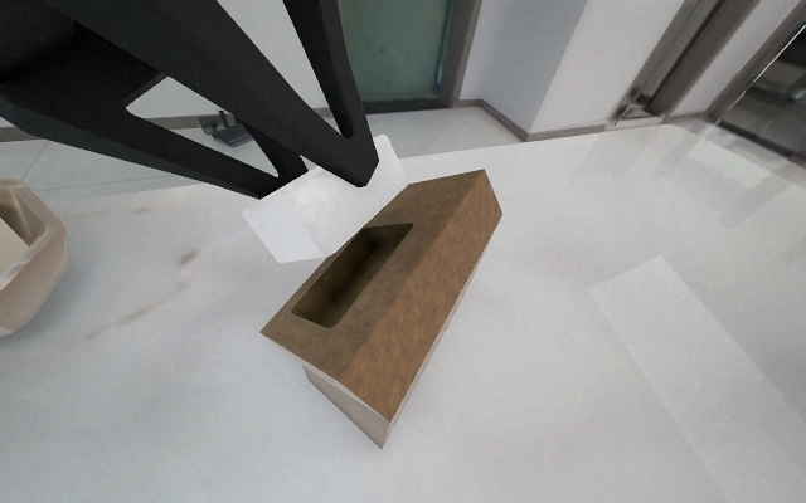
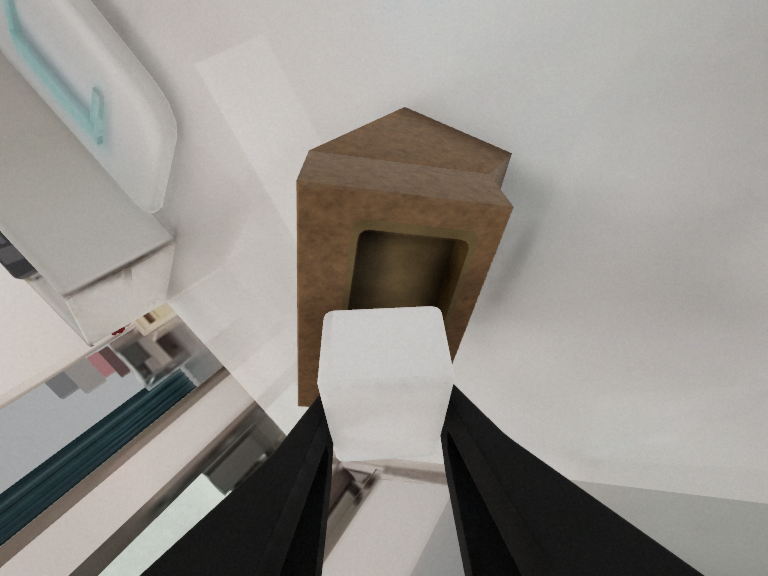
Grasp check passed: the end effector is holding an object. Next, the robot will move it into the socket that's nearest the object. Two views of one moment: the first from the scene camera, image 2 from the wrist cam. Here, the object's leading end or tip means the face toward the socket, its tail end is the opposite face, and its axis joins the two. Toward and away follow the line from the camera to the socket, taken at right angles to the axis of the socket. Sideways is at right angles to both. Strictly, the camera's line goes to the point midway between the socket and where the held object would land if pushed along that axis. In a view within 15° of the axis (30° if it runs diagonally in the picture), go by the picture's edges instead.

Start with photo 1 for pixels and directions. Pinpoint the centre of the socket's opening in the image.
[352, 267]

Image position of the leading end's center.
[348, 221]

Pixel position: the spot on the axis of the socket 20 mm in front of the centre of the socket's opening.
[323, 232]

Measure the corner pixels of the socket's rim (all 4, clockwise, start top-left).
[364, 226], [415, 222], [334, 330], [288, 312]

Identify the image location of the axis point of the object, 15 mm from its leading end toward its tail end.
[329, 188]

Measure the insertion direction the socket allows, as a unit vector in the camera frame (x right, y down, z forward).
[0.49, 0.71, 0.51]

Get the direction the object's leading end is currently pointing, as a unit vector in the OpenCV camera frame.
[0.43, 0.81, 0.41]

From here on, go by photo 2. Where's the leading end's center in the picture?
[382, 359]

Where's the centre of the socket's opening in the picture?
[398, 304]

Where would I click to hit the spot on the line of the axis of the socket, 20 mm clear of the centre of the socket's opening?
[403, 346]

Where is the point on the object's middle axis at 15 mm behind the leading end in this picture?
[384, 402]

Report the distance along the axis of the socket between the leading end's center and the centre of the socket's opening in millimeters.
17.6 mm

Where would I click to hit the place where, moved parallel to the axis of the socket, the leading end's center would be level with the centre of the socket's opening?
[380, 322]

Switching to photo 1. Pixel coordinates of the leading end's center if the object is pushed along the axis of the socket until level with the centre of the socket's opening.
[372, 252]

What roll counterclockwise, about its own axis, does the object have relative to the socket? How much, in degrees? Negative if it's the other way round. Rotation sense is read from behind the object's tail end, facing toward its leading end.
+9.6

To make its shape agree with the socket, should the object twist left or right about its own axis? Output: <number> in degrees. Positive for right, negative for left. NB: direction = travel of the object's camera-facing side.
-9.6

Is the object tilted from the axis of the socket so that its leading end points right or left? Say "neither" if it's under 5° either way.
left

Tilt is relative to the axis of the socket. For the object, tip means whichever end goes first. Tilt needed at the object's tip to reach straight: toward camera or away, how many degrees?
Away, 5.1°

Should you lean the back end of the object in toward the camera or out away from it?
toward

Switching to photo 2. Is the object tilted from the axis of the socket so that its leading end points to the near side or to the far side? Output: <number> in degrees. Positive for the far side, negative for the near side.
-8.5

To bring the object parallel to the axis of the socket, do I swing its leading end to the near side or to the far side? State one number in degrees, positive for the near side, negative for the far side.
-8.5

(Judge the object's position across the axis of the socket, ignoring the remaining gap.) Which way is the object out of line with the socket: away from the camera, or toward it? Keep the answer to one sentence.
It is out of line away from the camera.

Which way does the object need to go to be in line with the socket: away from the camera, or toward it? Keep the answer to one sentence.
It needs to go toward the camera.
